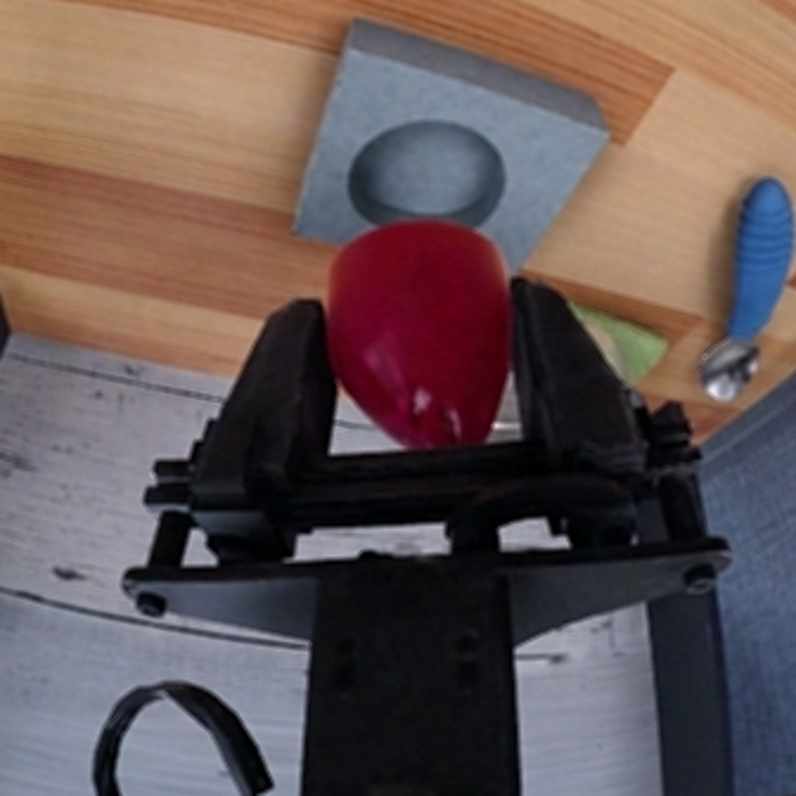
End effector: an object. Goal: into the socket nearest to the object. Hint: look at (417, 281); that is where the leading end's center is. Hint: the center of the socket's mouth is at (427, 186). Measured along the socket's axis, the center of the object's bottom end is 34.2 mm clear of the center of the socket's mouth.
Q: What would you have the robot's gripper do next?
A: Swing the object's tail end 3° closer to the camera, pivoting on its leading end. Shift the object 3.2 mm right and 0.5 mm closer to the camera. Then push it straight in.
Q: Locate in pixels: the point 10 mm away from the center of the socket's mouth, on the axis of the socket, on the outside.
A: (428, 210)
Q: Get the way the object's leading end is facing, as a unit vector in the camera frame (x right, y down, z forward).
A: [-0.02, -0.80, 0.59]
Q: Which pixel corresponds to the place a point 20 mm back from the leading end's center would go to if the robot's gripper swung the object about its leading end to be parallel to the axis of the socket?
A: (419, 352)
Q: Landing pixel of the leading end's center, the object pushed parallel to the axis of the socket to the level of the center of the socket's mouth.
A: (415, 187)
